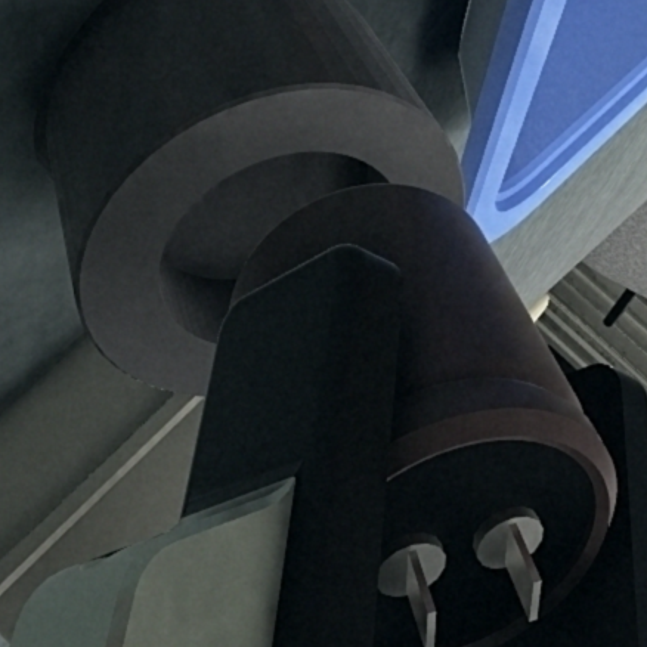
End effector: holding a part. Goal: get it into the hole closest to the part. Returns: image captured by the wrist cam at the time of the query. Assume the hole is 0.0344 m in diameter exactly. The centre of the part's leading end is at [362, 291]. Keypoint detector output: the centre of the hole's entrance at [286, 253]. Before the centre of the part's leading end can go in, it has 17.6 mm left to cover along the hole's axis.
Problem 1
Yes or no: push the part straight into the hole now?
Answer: No. Swing the part's back end 4° to the right and 7° further from the camera, pivoting on its leading end. Shift the part 6.8 mm to the left and 5.7 mm further from the camera. Then slide it straight in.
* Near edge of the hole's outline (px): [244, 167]
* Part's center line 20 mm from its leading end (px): [406, 408]
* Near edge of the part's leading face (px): [320, 192]
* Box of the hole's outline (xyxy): [158, 152, 401, 347]
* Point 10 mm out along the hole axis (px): [308, 303]
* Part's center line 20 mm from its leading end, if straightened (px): [424, 415]
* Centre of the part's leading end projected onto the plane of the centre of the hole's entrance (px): [319, 204]
